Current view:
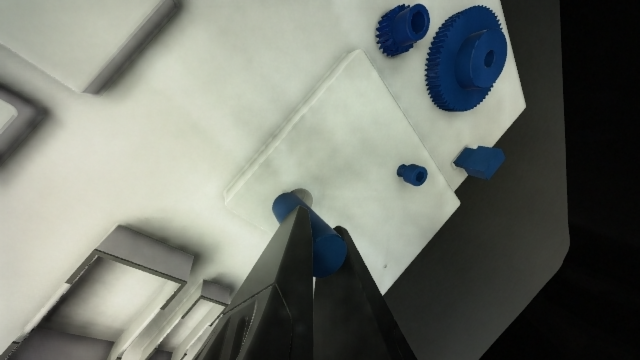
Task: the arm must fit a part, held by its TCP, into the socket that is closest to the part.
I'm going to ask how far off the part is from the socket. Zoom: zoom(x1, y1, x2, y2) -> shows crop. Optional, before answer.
zoom(250, 160, 370, 280)
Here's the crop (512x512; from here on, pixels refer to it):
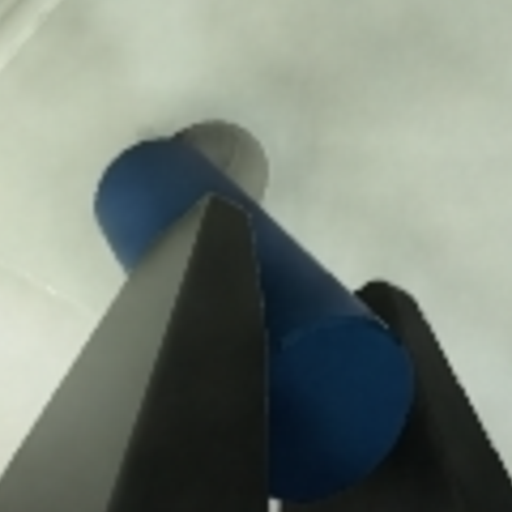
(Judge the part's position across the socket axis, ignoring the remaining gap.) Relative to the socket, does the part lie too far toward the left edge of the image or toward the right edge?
It lies too far toward the left edge.
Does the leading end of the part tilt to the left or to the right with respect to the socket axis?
Left
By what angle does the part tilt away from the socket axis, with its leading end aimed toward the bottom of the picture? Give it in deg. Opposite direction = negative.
4
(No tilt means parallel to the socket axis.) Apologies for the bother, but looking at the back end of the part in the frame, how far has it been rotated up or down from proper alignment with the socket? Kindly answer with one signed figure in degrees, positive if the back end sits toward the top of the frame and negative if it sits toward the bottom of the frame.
+4°
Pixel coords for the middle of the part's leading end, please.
(157, 197)
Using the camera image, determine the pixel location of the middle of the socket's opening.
(208, 181)
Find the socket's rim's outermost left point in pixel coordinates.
(145, 191)
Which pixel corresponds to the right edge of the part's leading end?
(217, 186)
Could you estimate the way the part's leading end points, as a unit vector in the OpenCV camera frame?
[-0.41, -0.23, 0.88]
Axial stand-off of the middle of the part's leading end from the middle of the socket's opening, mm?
3 mm
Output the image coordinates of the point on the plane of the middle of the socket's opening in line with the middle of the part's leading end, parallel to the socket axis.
(152, 188)
